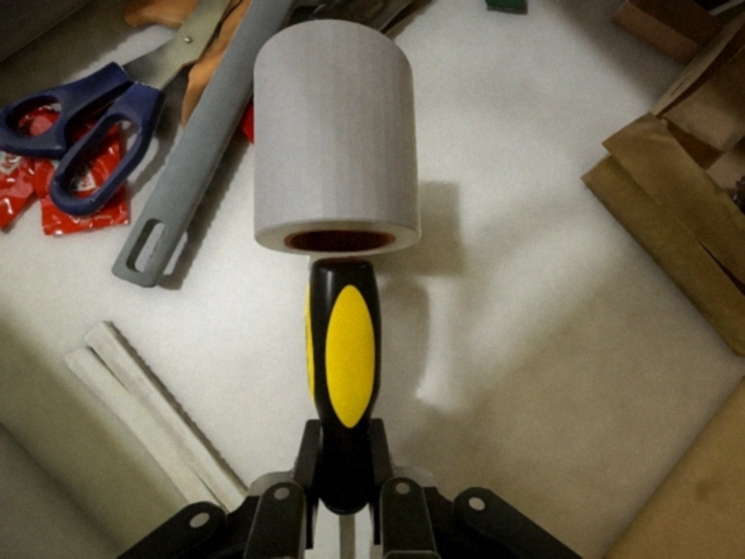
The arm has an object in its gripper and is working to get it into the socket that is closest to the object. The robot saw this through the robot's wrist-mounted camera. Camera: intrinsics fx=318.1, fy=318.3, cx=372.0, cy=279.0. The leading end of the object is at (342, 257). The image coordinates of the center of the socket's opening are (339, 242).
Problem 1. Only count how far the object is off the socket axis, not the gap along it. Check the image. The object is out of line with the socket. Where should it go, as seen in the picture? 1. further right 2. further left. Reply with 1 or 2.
2
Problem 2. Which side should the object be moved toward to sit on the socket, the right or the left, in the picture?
left
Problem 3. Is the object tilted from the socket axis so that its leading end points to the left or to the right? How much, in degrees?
0 degrees
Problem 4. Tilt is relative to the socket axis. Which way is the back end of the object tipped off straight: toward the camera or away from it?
The back end is tipped away from the camera.
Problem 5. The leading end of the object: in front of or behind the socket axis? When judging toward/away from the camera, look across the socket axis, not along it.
behind
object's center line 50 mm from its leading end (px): (344, 389)
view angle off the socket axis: 78 degrees
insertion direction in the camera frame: [-0.03, -0.99, 0.10]
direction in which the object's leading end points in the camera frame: [0.00, -0.99, -0.17]
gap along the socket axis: 3.5 mm
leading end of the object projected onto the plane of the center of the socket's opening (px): (341, 247)
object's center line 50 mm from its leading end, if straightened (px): (345, 404)
